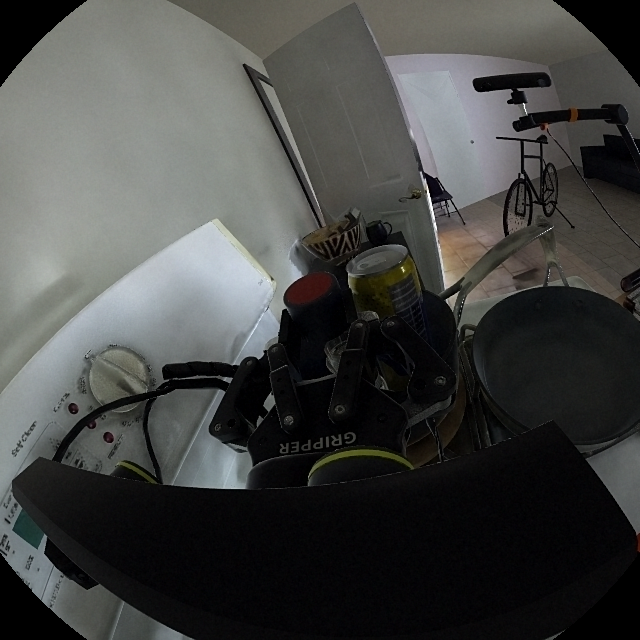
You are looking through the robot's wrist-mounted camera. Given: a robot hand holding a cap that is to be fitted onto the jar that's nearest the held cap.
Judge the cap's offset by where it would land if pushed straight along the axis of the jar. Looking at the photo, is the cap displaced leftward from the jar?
Yes
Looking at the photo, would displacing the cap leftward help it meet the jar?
No
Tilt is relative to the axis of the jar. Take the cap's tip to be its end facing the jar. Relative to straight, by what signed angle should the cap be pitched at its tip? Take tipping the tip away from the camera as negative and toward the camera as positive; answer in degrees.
+9°
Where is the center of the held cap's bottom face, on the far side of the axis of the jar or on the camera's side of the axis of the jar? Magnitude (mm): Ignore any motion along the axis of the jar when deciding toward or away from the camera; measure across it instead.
Far side, 2 mm
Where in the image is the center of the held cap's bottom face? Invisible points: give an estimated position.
[325, 322]
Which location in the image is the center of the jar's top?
[343, 343]
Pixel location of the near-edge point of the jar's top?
[348, 354]
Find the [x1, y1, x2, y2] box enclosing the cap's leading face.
[298, 303, 352, 343]
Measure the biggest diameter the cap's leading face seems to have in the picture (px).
57 px
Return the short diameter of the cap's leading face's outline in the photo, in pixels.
36 px
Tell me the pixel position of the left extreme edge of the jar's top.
[324, 352]
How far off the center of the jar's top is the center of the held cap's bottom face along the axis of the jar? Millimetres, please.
24 mm
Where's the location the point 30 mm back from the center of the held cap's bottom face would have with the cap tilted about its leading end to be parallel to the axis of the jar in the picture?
[309, 289]
